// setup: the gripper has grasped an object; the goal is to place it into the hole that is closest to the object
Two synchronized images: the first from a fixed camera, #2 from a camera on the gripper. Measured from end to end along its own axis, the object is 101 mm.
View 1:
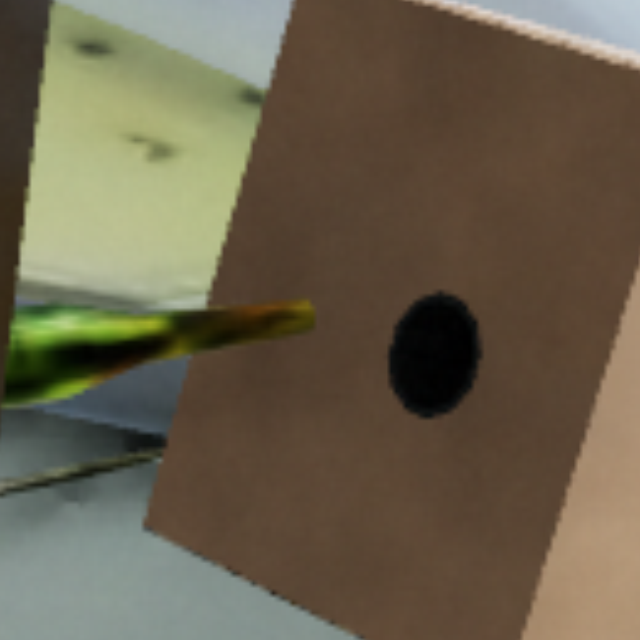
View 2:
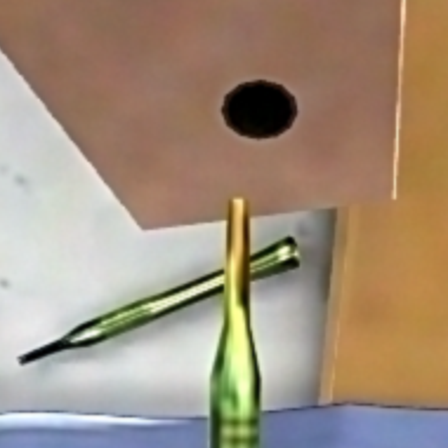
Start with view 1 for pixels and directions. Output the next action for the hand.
Swing the object's rear end 15° toward the top of the picture and 7° nearer to the camera, pivoting on its leading end. Shift the object 1.4 mm toward the bottom of the picture and 2.4 mm nearer to the camera. Then push it straight in.
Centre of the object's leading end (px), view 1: [304, 315]
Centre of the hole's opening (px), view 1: [434, 355]
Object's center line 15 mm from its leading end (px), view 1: [160, 336]
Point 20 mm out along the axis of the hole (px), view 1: [272, 326]
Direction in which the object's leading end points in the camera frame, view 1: [0.82, -0.18, 0.54]
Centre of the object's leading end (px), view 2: [238, 202]
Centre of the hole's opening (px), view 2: [259, 111]
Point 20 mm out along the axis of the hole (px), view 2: [257, 242]
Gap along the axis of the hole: 14.2 mm
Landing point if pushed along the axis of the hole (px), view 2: [240, 109]
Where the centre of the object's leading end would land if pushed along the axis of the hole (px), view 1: [417, 336]
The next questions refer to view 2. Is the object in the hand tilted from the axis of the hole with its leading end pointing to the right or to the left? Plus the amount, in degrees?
0°
